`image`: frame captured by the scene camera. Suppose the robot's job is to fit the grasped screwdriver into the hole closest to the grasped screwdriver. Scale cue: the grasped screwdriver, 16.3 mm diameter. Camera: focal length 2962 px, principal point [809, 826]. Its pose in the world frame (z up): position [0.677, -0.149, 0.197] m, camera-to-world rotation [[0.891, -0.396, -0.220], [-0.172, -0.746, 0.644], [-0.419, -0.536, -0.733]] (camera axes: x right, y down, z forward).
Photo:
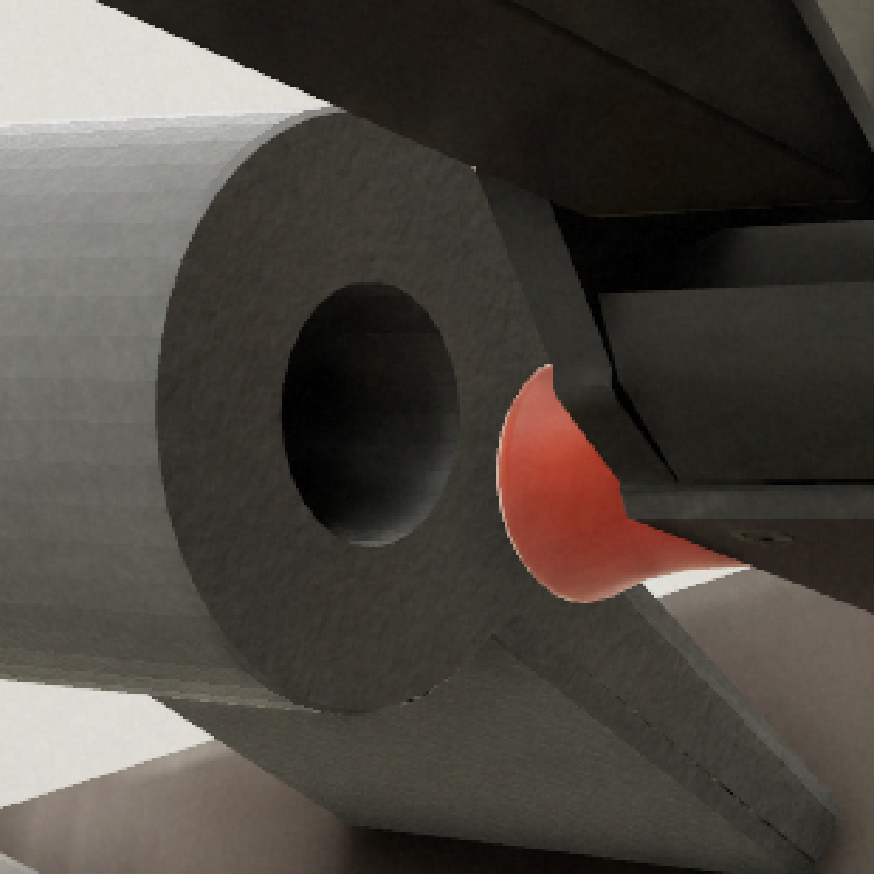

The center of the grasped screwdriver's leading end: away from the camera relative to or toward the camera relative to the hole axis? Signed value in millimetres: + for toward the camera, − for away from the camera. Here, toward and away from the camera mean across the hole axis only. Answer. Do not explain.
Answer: 0.5
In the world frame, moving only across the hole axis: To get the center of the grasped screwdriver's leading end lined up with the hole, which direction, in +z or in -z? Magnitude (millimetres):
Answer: 2.1 mm +z
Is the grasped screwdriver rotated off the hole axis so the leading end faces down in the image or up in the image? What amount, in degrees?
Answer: 4.8° down
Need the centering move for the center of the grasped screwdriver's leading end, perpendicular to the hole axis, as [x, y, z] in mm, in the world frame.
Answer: [2.0, 3.0, 2.1]
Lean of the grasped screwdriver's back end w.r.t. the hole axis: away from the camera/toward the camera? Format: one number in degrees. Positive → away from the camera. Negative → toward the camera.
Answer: -0.4
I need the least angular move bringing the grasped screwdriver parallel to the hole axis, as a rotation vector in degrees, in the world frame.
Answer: [2, 3, -4]
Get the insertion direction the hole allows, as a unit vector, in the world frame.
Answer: [-0.82, 0.57, 0.00]
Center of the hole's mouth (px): [373, 414]
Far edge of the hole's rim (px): [459, 418]
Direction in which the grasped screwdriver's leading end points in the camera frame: [-0.83, -0.01, 0.56]
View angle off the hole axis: 48.1°
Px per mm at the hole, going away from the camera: 9.5
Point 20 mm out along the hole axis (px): [597, 420]
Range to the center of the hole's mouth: 21.4 cm
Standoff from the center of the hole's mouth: 18.2 mm
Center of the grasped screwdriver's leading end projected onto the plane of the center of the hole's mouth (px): [367, 472]
